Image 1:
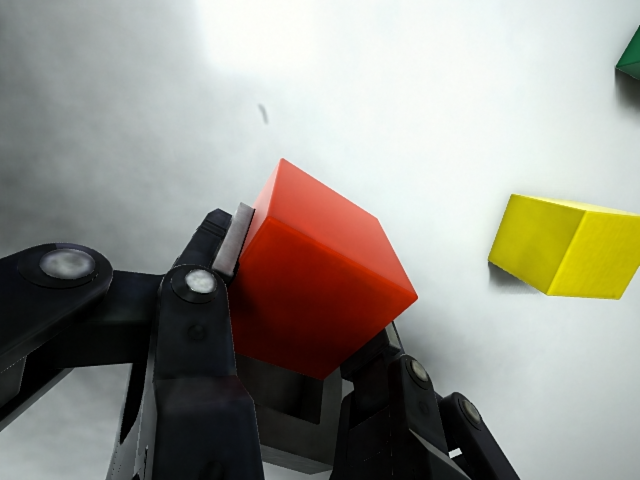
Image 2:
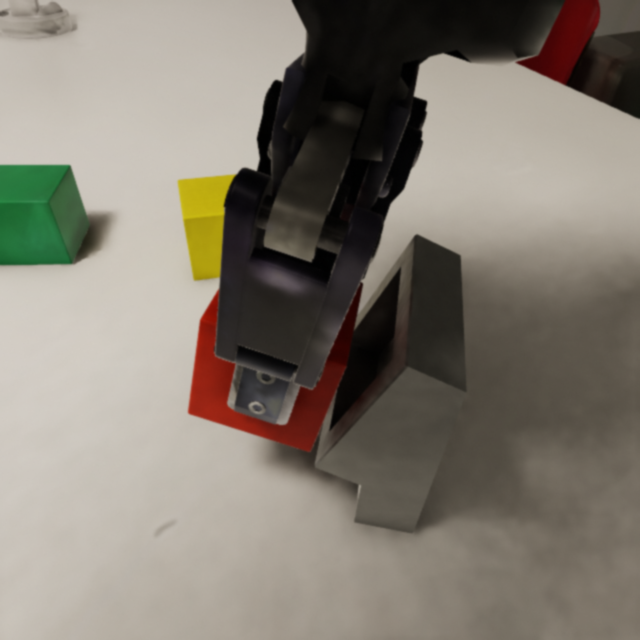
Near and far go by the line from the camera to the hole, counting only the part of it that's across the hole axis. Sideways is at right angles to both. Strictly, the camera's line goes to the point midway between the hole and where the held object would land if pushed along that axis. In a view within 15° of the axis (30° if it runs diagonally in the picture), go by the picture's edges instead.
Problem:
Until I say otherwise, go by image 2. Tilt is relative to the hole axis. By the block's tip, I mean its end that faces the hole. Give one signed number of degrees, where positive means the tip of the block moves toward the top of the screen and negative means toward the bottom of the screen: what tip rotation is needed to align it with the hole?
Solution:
-6
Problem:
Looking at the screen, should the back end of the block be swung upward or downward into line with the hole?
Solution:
upward
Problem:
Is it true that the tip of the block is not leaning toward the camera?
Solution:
No
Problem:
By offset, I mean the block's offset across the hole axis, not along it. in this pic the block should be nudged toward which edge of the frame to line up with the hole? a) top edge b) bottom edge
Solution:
a
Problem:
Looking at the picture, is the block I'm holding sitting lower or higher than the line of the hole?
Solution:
lower
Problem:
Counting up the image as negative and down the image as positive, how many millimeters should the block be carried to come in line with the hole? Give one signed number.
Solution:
-11 mm
